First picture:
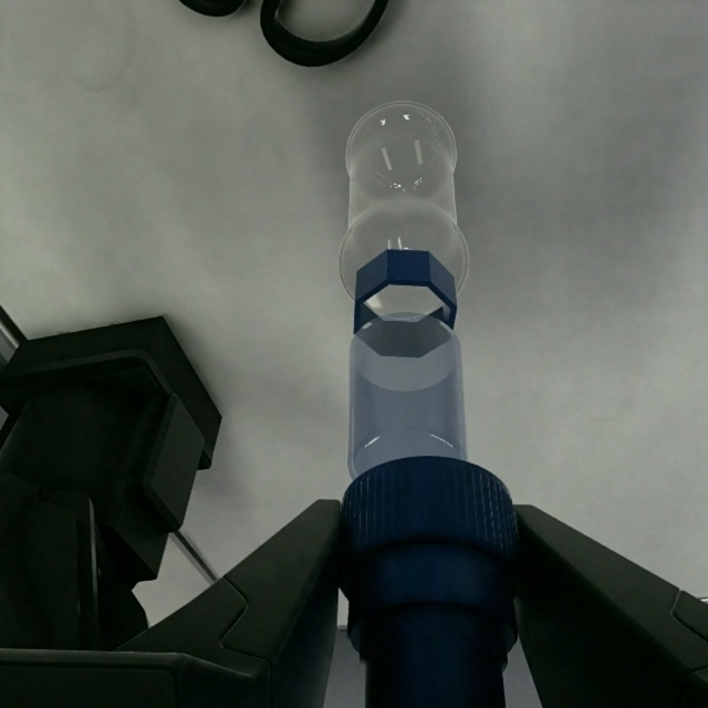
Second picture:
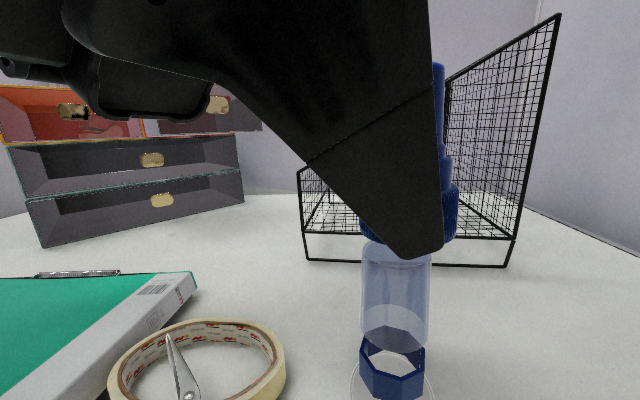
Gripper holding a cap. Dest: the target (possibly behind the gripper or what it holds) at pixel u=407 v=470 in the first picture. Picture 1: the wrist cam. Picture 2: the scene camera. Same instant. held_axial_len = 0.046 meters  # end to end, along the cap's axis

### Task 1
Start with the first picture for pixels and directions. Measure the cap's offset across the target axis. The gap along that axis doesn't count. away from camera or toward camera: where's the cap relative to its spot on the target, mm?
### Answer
away from camera, 2.6 mm
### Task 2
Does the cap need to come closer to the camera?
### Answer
Yes.
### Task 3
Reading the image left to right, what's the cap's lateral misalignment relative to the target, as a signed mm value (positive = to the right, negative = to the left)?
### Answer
+2.9 mm
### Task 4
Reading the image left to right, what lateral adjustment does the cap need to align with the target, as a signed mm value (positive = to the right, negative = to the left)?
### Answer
-2.9 mm
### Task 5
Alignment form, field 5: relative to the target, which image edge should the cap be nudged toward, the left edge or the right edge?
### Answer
Left edge
